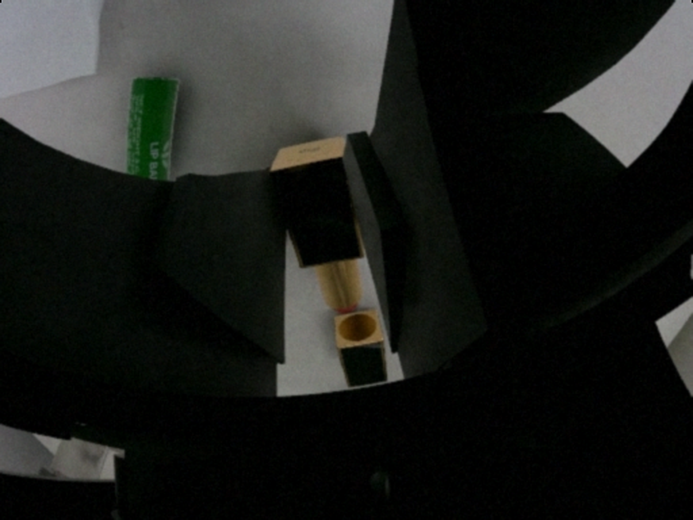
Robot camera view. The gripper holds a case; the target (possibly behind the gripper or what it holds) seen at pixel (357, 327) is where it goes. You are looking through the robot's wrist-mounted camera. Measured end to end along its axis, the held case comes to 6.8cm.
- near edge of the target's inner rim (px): (360, 340)

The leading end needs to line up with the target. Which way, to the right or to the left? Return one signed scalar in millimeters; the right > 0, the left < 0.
3.4

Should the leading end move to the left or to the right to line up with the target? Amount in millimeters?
right, 3.4 mm
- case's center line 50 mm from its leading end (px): (320, 200)

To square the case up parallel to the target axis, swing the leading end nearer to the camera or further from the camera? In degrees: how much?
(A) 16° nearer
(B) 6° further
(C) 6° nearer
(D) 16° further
C

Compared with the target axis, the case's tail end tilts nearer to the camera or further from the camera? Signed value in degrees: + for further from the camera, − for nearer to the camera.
-6
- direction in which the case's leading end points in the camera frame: [0.16, 0.77, 0.61]
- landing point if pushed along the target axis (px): (352, 337)

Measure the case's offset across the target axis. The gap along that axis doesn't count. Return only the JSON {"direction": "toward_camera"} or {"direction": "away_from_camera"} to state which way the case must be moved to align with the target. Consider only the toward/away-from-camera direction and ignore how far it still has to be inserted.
{"direction": "away_from_camera"}

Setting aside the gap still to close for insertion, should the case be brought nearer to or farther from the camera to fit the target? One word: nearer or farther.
farther
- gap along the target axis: 22.8 mm
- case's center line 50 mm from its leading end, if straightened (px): (322, 194)
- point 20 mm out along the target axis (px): (351, 296)
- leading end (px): (345, 302)

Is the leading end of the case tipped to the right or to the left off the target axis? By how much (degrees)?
right, 1°
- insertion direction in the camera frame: [0.16, 0.83, 0.53]
